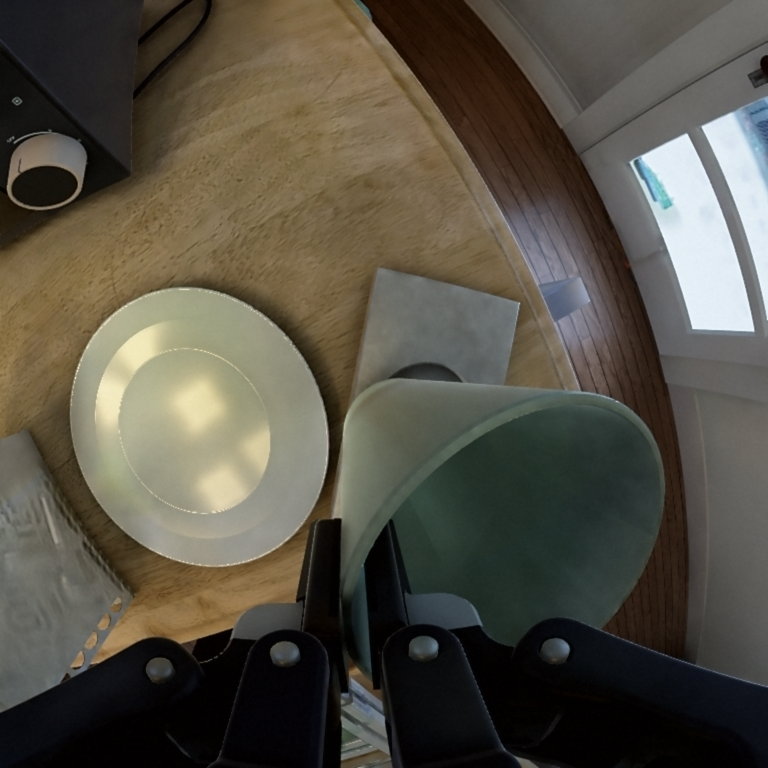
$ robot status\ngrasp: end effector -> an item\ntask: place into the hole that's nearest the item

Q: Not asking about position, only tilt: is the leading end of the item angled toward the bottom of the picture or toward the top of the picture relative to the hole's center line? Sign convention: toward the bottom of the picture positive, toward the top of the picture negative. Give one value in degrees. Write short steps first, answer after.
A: Leading end at (395, 430)
50 mm back along its center line: (427, 465)
If it were straight, that would be at (415, 462)
The difference has a component of 4.3 px toward the bottom of the picture
At about 2.41 px/mm, that's 4.3 / 2.41 = 1.8 mm
Its rear end leans asin(1.8 / 50) = 2° that way, so its leading end points toward the top of the picture
=> -2

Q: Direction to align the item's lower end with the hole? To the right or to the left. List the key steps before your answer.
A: Leading end at (395, 430), hole at (425, 416)
Gap along the axis ≈ 4.4 mm
Pushed straight in, it lands at (394, 428)
Its miss has a component of 31.1 px to the left
Scale that way ≈ 1.87 px/mm
Offset = 31.1 / 1.87 = 16.6 mm
=> Right

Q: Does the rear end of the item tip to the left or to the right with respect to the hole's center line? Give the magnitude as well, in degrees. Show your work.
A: Leading end at (395, 430)
50 mm back along its center line: (427, 465)
If it were straight, that would be at (415, 462)
The difference has a component of 12.9 px to the right
At about 2.52 px/mm, that's 12.9 / 2.52 = 5.1 mm
Its rear end leans asin(5.1 / 50) = 6° that way, so its leading end points to the left
=> Right, 6°

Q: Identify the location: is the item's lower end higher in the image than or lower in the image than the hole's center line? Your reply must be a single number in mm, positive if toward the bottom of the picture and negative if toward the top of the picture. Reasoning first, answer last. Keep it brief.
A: Leading end at (395, 430), hole at (425, 416)
Gap along the axis ≈ 4.4 mm
Pushed straight in, it lands at (394, 428)
Its miss has a component of 10.5 px toward the bottom of the picture
Scale that way ≈ 1.85 px/mm
Offset = 10.5 / 1.85 = 5.7 mm
=> 5.7

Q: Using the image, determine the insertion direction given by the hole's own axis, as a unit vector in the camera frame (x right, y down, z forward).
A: [-0.12, -0.13, 0.98]
